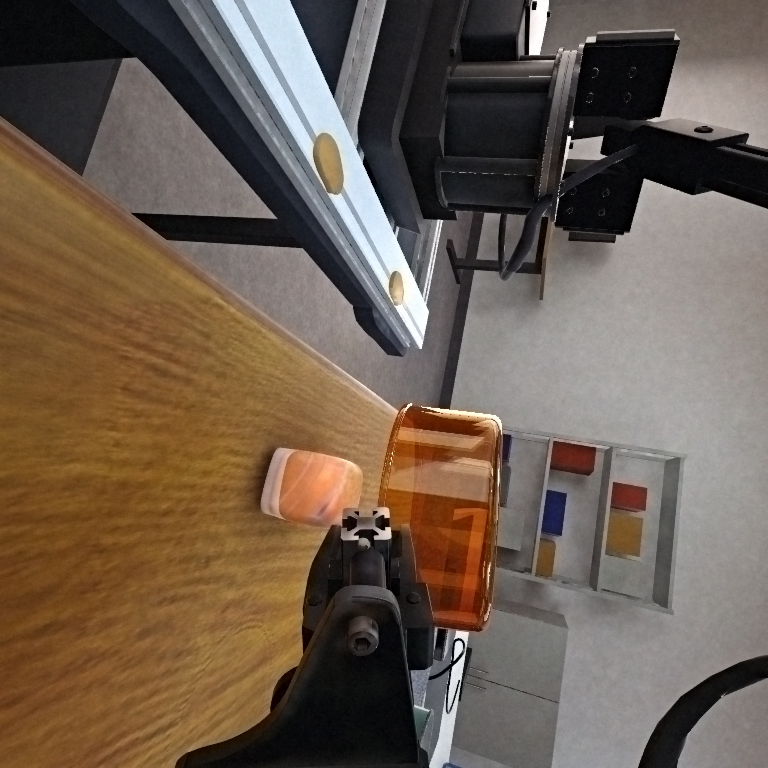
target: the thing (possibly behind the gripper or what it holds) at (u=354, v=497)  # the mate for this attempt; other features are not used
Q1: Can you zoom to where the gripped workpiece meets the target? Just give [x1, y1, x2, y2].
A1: [210, 290, 550, 630]
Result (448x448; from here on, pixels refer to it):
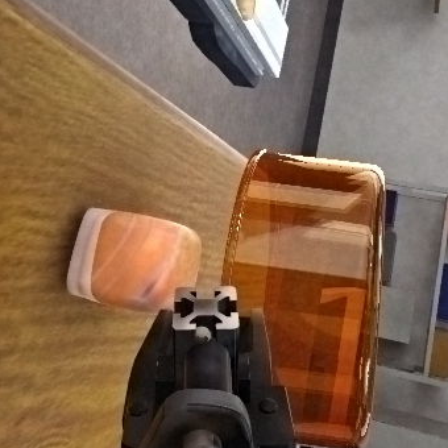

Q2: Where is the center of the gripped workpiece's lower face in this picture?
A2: (247,286)

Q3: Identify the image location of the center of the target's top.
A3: (189,273)

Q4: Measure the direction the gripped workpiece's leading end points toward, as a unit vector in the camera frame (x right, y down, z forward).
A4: [-0.98, -0.07, 0.21]

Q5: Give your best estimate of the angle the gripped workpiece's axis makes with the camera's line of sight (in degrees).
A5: 81

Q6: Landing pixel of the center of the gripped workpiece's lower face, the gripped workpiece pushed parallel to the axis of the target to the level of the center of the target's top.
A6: (180,272)

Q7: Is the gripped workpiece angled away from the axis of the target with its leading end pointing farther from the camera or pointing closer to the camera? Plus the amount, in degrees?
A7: 4 degrees closer

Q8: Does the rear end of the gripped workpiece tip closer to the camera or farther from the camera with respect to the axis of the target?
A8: Farther

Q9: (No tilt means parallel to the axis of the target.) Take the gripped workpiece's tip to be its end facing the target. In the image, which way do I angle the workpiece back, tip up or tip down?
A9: Tip up

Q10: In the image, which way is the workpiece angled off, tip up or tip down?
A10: Tip down

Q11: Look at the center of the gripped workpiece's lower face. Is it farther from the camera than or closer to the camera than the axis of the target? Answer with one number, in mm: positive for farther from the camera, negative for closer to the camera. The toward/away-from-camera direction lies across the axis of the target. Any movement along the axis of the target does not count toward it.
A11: -8.8

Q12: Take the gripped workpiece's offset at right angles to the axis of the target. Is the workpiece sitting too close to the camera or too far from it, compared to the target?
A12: Too close
